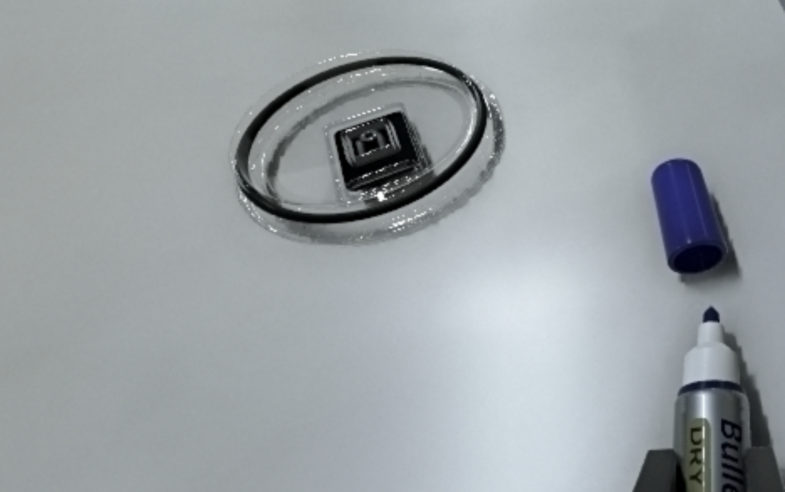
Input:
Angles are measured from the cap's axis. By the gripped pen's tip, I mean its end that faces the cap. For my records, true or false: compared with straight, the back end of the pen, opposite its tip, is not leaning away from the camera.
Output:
True

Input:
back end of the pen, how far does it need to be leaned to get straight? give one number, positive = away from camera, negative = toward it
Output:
+2°

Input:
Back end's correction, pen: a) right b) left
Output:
a

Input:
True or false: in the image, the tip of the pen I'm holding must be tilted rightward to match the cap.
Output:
False

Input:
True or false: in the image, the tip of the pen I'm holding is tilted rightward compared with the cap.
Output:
True

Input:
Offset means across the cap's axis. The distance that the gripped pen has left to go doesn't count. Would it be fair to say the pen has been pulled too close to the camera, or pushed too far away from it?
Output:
pulled

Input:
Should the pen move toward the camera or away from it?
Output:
away

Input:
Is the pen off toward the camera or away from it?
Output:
toward
